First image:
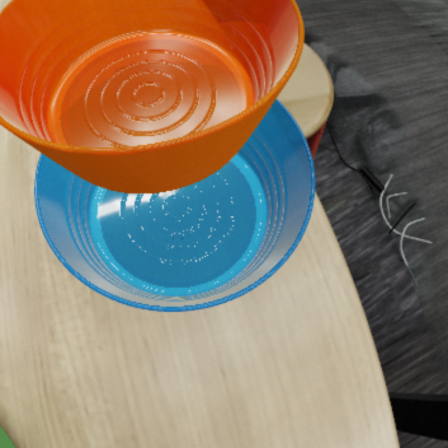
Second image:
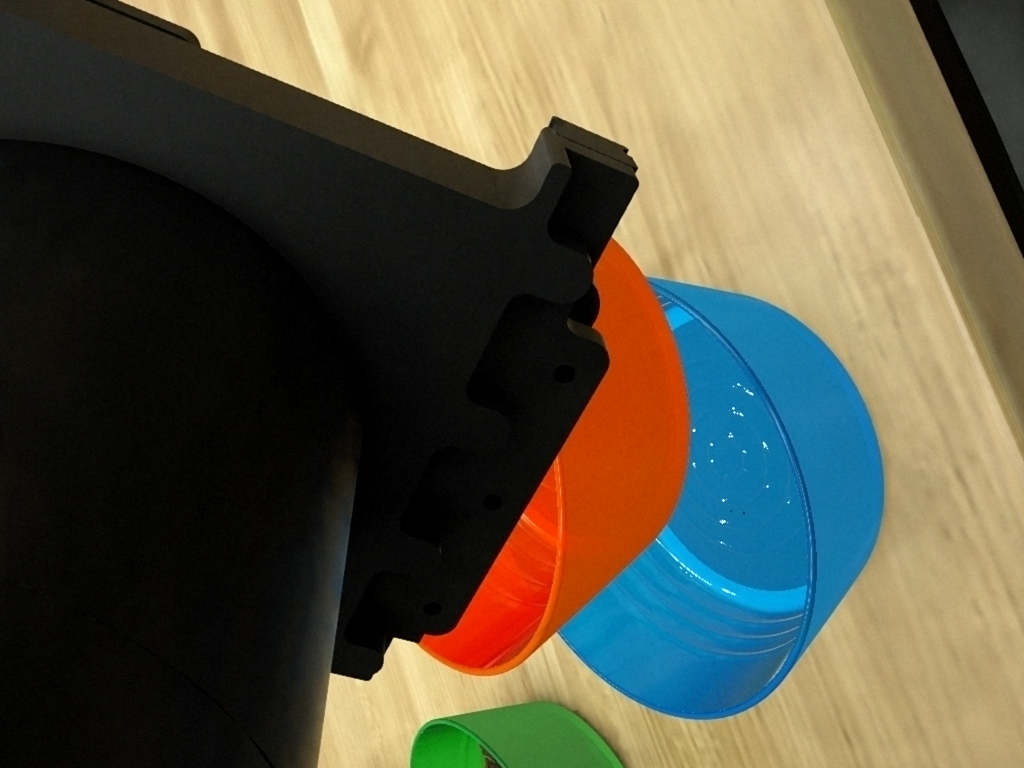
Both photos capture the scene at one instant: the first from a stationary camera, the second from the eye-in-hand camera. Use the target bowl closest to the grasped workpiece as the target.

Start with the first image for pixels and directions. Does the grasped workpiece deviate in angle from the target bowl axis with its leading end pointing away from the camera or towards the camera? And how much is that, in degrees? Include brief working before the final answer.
If it were straight, the grasped workpiece would be seen about 42° from end-on
It's seen about 42° from end-on
Its rear end leans 42 - 42 = 0°
Final answer: 0 degrees
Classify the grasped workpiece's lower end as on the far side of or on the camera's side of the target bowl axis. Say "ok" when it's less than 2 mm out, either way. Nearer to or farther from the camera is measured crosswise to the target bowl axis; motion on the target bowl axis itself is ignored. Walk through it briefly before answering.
The first image: leading end at (149, 99), target bowl at (172, 162)
The second image: leading end at (559, 387), target bowl at (616, 497)
Let g be the gap along the axis, d the offset away from the first image's camera, and s the offset to the right in the first image
s ≈ -5.8 mm
In the first image it looks 29.3 mm out along the axis: 0.53 g + 0.85 d + 0.03 s = 29.3
In the second image it looks 3.4 mm out along the axis: 0.78 g - 0.11 d - 0.61 s = 3.4
Solving: g = 4.3 mm, d = 32.0 mm
Final answer: Far side
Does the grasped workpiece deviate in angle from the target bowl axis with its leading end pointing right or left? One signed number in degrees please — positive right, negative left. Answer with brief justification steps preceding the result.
Leading end at (149, 99)
30 mm back along its center line: (139, 49)
If it were straight, that would be at (140, 49)
The difference has a component of 0.7 px left
At about 2.58 px/mm, that's 0.7 / 2.58 = 0.3 mm
Its rear end leans asin(0.3 / 30) = 1° that way, so its leading end points right
Final answer: 1
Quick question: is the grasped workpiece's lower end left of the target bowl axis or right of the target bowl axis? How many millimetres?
5.8 mm left
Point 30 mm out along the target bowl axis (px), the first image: (167, 115)
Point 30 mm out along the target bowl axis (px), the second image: (527, 531)
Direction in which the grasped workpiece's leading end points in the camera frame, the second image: [0.80, -0.22, 0.56]
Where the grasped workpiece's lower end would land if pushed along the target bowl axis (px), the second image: (572, 383)
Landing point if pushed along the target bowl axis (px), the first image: (150, 105)
